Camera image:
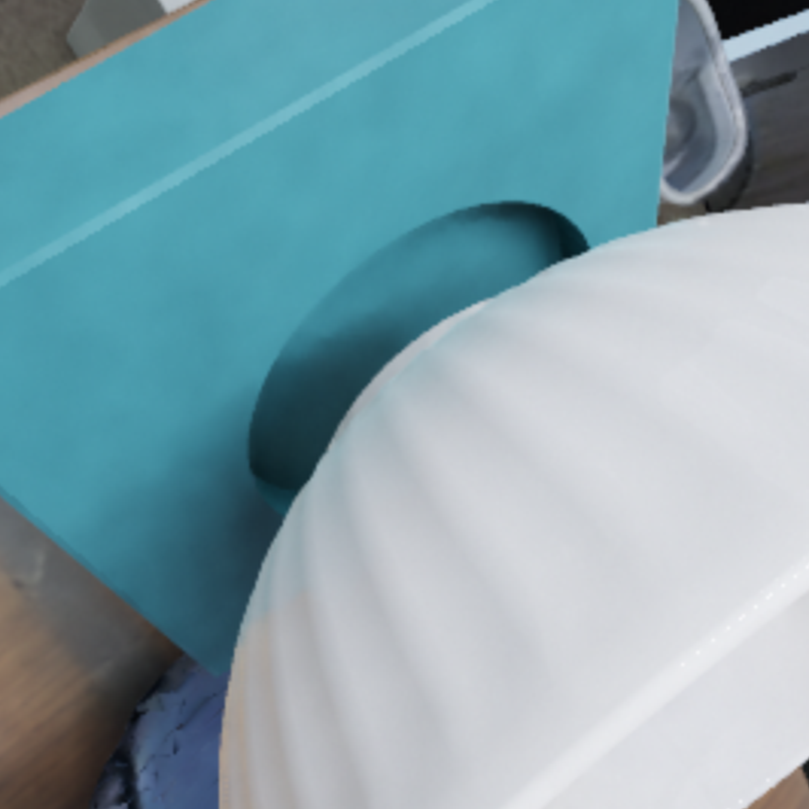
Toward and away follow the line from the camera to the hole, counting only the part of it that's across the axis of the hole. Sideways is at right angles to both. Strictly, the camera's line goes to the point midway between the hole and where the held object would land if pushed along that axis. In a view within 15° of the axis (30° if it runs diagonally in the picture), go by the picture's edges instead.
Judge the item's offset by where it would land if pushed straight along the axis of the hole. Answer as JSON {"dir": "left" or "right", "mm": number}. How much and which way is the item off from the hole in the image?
{"dir": "left", "mm": 1.4}
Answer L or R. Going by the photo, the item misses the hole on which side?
L
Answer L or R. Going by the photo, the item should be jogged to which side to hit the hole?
R
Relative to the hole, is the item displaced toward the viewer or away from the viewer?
Toward the viewer
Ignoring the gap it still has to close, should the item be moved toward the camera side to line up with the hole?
No
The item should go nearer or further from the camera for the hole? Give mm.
Further, 13.7 mm.
